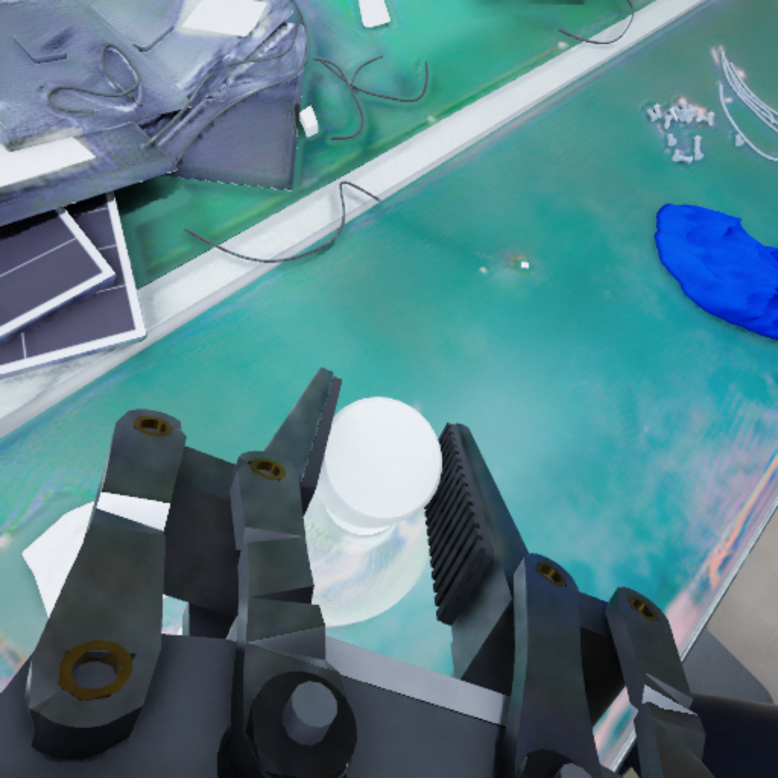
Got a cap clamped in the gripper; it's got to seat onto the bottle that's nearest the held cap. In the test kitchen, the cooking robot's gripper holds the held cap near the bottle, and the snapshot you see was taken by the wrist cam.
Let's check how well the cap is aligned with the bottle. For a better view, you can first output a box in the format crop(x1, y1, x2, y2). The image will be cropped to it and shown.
crop(250, 370, 440, 560)
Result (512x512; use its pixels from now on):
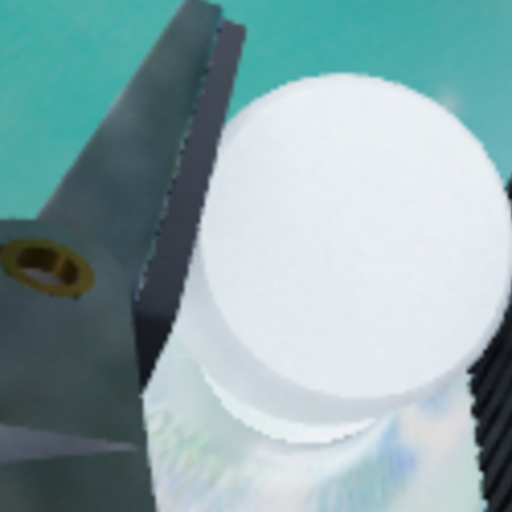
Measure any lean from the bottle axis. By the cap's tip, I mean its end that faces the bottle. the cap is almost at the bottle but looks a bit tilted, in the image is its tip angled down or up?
its tip is angled up.
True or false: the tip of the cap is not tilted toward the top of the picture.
False
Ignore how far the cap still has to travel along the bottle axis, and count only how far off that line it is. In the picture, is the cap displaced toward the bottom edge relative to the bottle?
Yes
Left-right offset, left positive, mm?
2.8 mm
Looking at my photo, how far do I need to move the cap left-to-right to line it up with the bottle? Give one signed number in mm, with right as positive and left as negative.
+2.8 mm
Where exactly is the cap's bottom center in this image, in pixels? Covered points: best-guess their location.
[320, 261]
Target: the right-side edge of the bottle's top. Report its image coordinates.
[416, 335]
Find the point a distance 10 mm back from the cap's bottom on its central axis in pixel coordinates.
[342, 246]
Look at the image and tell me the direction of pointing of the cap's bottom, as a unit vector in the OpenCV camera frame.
[-0.26, 0.29, 0.92]
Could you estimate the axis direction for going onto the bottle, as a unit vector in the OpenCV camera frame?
[-0.16, 0.42, 0.89]
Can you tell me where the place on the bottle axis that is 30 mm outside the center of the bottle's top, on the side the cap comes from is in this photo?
[336, 270]
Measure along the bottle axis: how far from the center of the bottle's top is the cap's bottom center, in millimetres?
37.7 mm
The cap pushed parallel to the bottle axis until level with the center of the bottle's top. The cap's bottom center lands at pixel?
[285, 340]
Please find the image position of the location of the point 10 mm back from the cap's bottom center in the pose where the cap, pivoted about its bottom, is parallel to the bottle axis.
[332, 234]
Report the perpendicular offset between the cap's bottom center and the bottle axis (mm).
3.1
